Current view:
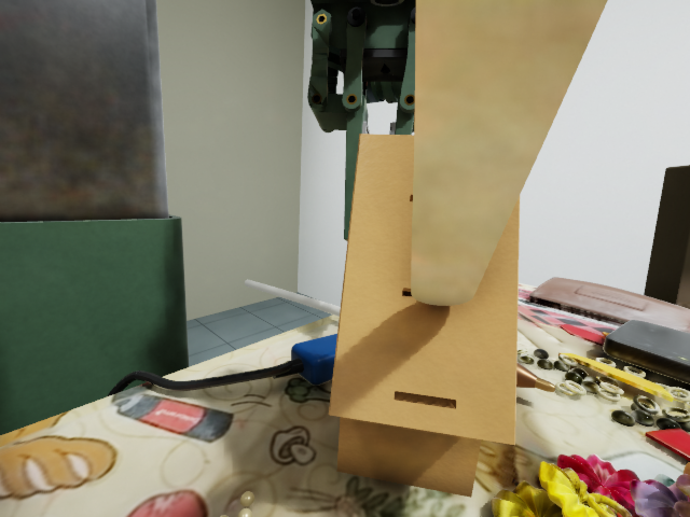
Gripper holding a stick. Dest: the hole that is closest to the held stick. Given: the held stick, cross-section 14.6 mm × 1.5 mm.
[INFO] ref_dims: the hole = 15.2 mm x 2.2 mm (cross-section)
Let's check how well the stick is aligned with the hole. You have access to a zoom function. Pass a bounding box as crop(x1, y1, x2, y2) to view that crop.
crop(290, 170, 590, 470)
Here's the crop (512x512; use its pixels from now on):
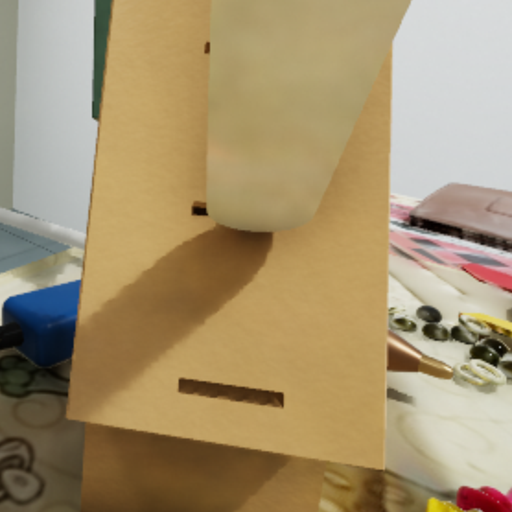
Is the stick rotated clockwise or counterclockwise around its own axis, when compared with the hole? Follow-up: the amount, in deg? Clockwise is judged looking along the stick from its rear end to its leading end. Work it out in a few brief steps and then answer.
Across its leading end, its midline runs from (225, 225) to (285, 228)
Matched to the hole, that would run from (225, 224) to (285, 229)
So it's rolled about 1° counterclockwise
Answer: 1° counterclockwise
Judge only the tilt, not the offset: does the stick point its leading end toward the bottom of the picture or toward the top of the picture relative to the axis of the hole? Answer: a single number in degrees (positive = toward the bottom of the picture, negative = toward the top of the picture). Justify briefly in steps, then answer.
Leading end at (255, 226)
30 mm back along its center line: (277, 123)
If it were straight, that would be at (302, 214)
The difference has a component of 93.6 px toward the top of the picture
At about 9.62 px/mm, that's 93.6 / 9.62 = 9.7 mm
Its rear end leans asin(9.7 / 30) = 19° that way, so its leading end points toward the bottom of the picture
Answer: 19
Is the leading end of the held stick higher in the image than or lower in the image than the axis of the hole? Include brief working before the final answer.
Leading end at (255, 226), hole at (241, 212)
Gap along the axis ≈ 0.2 mm
Pushed straight in, it lands at (254, 226)
Its miss has a component of 14.4 px toward the bottom of the picture
Scale that way ≈ 6.52 px/mm
Offset = 14.4 / 6.52 = 2.2 mm
Answer: lower
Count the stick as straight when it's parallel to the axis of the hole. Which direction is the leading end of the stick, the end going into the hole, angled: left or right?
right
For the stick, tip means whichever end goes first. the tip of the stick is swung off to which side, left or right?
right
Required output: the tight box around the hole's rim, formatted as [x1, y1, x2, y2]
[191, 200, 293, 224]
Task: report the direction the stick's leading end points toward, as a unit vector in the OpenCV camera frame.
[0.18, 0.49, 0.86]
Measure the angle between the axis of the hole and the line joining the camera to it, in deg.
8
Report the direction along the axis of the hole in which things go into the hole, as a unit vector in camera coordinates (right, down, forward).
[0.13, 0.18, 0.97]
